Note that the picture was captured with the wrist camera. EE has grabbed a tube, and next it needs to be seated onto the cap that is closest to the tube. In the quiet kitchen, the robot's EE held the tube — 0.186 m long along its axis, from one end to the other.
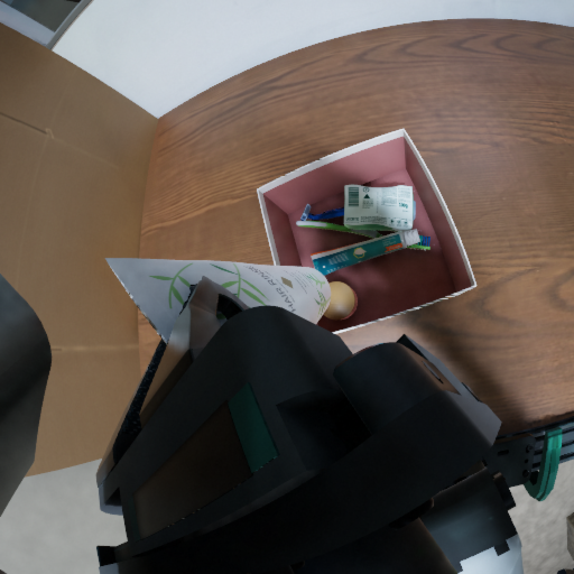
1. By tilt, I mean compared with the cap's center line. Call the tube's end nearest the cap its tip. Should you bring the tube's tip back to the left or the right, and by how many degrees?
The right, 6°
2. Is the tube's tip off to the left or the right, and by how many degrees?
The left, 6°
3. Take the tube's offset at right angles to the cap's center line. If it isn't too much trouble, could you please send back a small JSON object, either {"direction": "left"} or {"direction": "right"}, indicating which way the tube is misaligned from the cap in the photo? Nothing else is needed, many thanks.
{"direction": "left"}
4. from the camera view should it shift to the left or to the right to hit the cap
to the right
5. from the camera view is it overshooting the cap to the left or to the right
to the left
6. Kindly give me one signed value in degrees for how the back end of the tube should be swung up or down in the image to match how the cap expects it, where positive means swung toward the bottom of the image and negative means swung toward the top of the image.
-10°
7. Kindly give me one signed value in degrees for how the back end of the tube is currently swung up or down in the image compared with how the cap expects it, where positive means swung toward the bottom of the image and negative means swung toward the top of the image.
+10°
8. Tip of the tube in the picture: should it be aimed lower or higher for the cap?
lower
